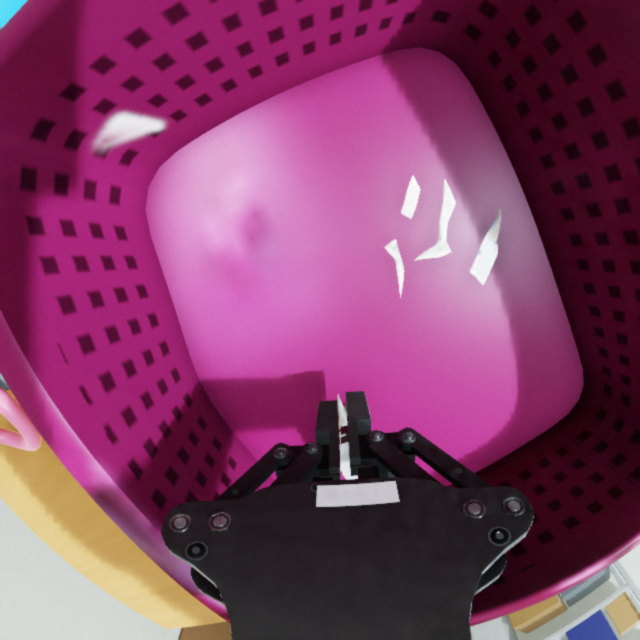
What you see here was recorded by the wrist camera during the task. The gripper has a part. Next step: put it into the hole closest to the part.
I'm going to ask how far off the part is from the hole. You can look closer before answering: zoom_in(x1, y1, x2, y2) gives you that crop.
zoom_in(300, 360, 400, 460)
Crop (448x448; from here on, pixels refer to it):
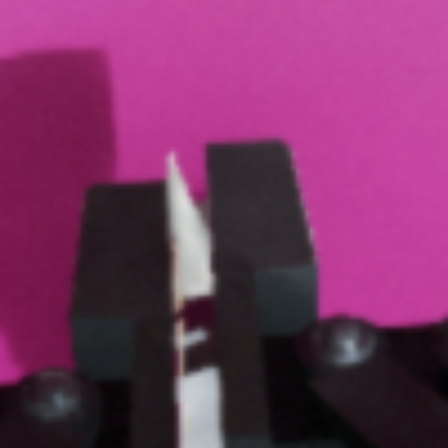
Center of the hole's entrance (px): (184, 340)
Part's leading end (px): (195, 296)
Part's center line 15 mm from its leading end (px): (172, 160)
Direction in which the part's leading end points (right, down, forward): [0.17, 0.93, 0.32]
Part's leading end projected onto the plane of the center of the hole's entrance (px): (216, 338)
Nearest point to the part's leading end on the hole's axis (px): (163, 299)
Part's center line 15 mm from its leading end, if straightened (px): (129, 164)
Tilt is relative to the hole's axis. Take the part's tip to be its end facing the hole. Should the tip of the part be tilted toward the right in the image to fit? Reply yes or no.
yes
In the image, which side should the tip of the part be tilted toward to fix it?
Right
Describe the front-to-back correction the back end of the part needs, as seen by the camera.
Leaning away from the camera
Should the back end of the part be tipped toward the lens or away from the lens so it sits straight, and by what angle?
Away from the lens, 8°
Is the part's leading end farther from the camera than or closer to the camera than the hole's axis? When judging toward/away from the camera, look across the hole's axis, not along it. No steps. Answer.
Closer
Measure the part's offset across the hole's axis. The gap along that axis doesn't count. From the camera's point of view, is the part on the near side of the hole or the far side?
The near side.
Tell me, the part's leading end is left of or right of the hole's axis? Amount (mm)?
Right, 2.7 mm
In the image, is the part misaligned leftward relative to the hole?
No
